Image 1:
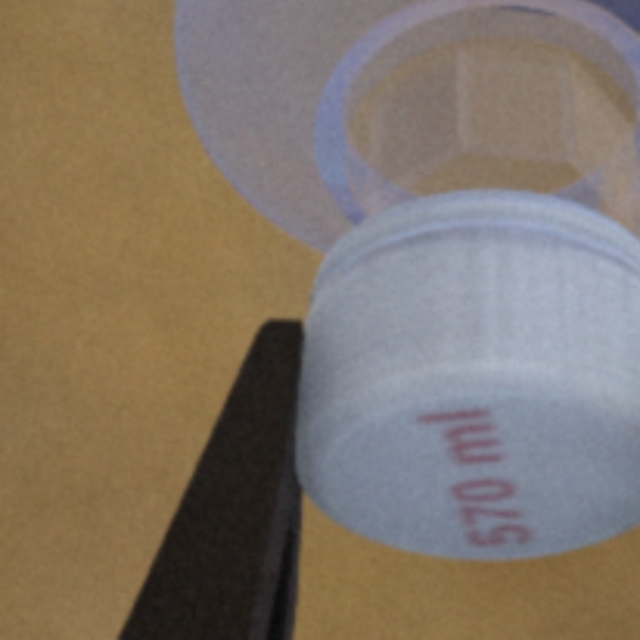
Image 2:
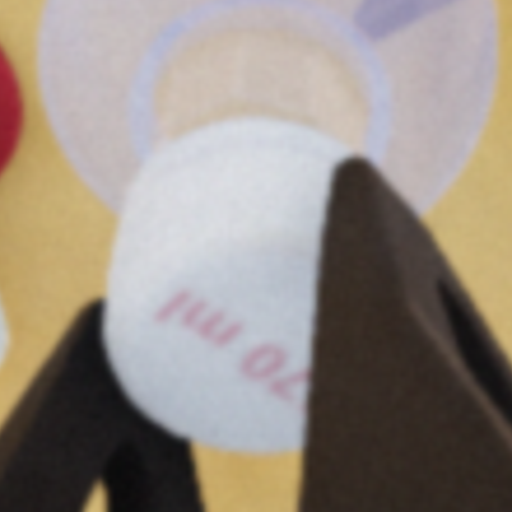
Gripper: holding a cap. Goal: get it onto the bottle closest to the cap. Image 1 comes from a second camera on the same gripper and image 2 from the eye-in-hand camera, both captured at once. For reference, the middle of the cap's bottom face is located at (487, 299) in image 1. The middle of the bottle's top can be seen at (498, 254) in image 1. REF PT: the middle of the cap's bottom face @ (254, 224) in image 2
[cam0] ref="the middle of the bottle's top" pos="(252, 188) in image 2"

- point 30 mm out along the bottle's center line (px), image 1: (508, 533)
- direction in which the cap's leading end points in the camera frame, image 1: [0.00, -0.76, 0.65]
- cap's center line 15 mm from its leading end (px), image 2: (258, 325)
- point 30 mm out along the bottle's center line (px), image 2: (232, 374)
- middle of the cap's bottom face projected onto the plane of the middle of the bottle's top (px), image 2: (256, 205)
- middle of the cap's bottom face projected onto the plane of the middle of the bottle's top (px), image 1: (486, 271)
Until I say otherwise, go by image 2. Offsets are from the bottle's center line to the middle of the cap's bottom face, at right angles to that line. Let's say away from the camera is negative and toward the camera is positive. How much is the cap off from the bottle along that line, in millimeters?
-2 mm
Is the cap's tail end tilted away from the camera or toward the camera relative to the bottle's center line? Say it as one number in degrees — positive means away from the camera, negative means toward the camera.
+6
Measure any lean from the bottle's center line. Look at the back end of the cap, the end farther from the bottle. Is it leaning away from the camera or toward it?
Away
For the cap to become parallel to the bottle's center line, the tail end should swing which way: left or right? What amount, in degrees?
left, 6°
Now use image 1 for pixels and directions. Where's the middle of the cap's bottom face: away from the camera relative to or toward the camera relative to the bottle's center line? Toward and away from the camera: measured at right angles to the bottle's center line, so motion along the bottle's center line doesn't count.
away
